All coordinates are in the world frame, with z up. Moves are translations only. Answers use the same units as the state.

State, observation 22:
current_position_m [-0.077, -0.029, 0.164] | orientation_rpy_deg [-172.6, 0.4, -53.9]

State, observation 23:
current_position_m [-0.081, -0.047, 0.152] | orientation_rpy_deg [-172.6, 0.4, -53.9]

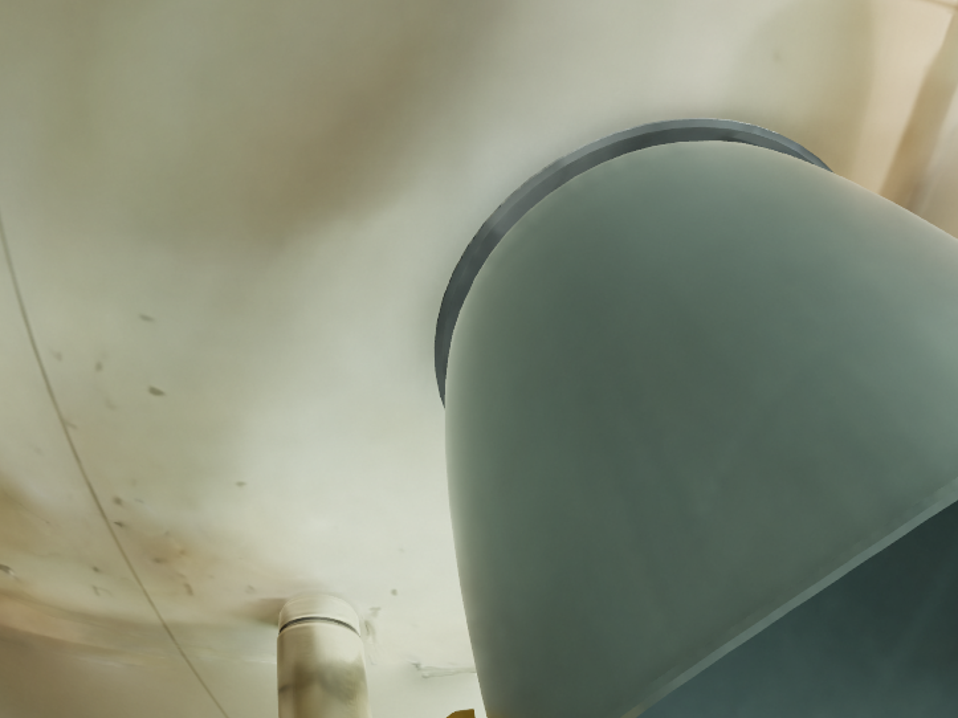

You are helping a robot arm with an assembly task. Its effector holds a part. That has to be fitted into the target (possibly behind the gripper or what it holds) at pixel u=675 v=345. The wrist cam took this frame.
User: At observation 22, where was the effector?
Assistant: [-0.077, -0.029, 0.164]
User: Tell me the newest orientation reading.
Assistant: [-172.6, 0.4, -53.9]
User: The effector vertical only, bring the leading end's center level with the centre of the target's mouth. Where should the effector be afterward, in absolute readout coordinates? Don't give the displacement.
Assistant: [-0.081, -0.047, 0.140]
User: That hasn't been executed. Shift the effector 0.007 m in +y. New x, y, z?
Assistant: [-0.081, -0.040, 0.152]
